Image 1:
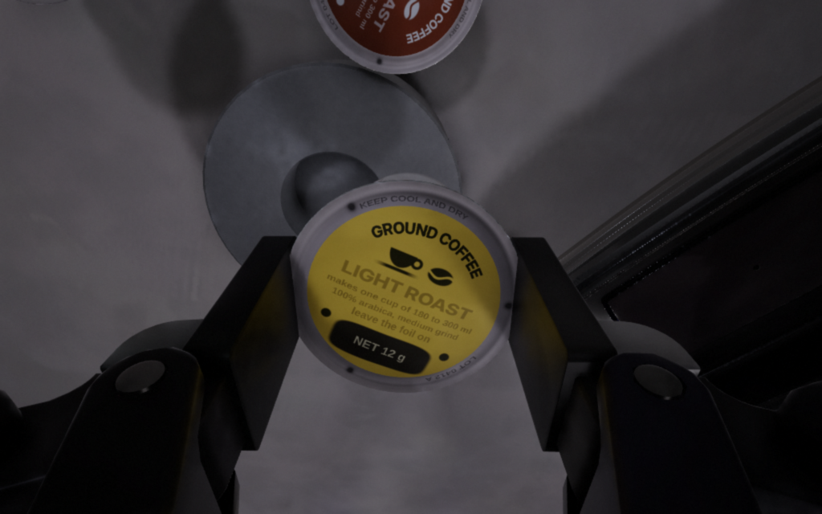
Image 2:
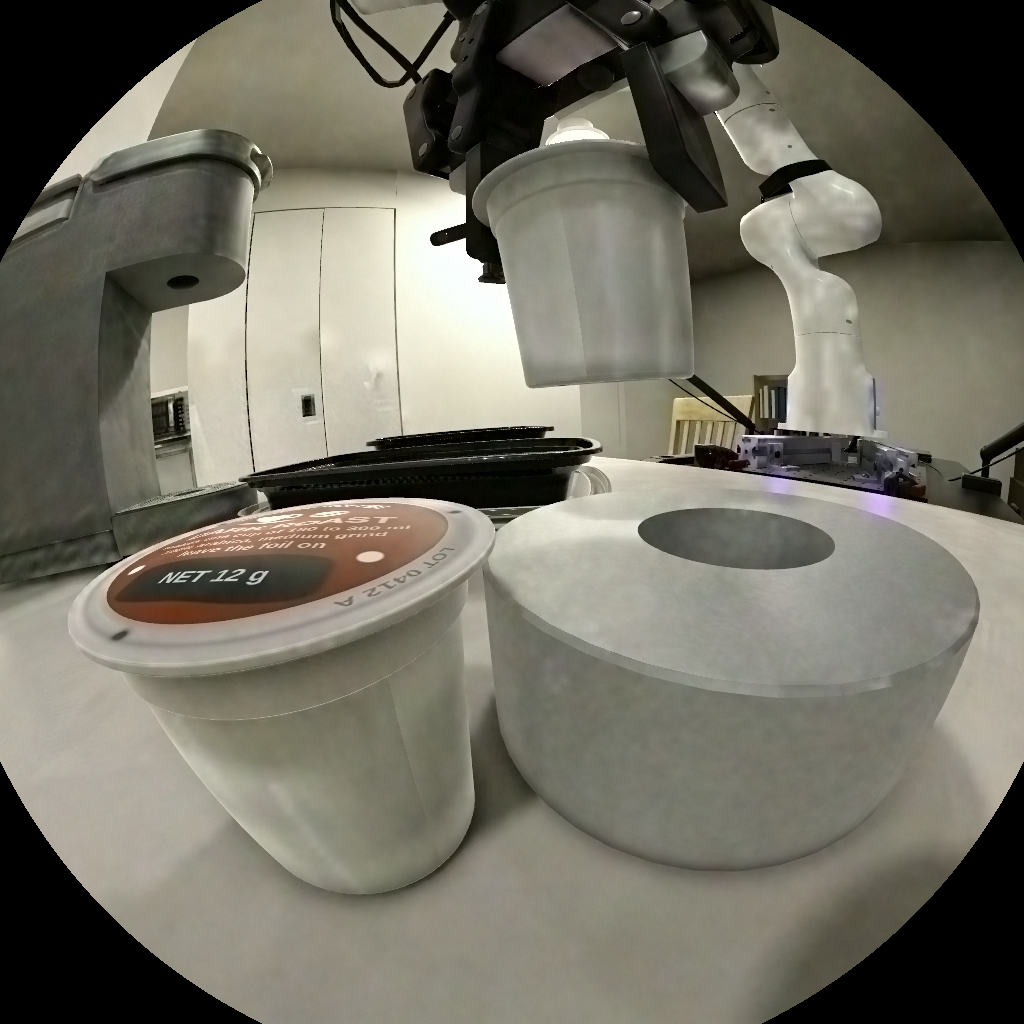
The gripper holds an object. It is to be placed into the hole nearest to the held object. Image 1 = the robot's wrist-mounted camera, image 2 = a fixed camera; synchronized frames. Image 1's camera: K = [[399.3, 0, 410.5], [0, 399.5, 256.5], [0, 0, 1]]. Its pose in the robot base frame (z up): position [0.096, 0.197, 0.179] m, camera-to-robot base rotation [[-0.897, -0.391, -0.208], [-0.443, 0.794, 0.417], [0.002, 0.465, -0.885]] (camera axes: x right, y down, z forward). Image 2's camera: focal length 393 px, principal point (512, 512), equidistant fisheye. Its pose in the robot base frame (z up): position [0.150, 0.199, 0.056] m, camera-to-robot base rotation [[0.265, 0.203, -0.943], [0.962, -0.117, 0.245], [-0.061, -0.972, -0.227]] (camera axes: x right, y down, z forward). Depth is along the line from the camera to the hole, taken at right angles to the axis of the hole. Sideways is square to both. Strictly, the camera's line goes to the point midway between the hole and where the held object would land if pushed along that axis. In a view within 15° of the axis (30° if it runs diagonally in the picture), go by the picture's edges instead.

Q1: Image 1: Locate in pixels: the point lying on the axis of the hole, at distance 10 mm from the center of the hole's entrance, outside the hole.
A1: (329, 214)
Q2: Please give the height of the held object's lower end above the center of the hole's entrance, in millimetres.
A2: 29.8 mm
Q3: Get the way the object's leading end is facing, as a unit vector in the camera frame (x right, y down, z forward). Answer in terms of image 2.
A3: [0.12, 0.95, 0.29]
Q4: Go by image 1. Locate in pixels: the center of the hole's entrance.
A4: (334, 205)
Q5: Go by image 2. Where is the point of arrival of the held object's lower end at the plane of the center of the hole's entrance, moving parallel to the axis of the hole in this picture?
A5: (614, 514)
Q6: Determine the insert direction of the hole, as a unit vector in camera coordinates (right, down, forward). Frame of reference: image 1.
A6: [0.00, -0.47, 0.89]
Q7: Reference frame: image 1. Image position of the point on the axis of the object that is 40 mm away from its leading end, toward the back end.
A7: (404, 289)
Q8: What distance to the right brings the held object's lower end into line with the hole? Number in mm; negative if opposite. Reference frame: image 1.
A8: -26.7
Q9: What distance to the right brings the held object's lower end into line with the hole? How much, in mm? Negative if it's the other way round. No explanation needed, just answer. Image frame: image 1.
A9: -26.7
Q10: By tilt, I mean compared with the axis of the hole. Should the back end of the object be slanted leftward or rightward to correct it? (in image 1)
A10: It should be slanted rightward.
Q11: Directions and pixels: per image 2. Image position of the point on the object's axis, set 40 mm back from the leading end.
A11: (587, 214)
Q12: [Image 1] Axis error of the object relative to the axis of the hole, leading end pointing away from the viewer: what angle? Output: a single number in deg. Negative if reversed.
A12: 5
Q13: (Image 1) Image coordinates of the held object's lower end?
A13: (407, 230)
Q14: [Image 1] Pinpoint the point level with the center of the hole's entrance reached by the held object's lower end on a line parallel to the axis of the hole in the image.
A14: (408, 198)
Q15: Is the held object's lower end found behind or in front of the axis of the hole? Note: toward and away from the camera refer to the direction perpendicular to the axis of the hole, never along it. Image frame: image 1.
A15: in front
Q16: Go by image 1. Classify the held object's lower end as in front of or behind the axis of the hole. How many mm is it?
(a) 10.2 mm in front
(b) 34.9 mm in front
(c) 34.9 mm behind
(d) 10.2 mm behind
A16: a
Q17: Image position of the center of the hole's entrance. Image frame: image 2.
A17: (737, 531)
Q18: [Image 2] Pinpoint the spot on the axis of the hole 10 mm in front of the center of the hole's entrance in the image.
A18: (740, 480)
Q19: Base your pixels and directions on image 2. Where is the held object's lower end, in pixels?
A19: (610, 381)
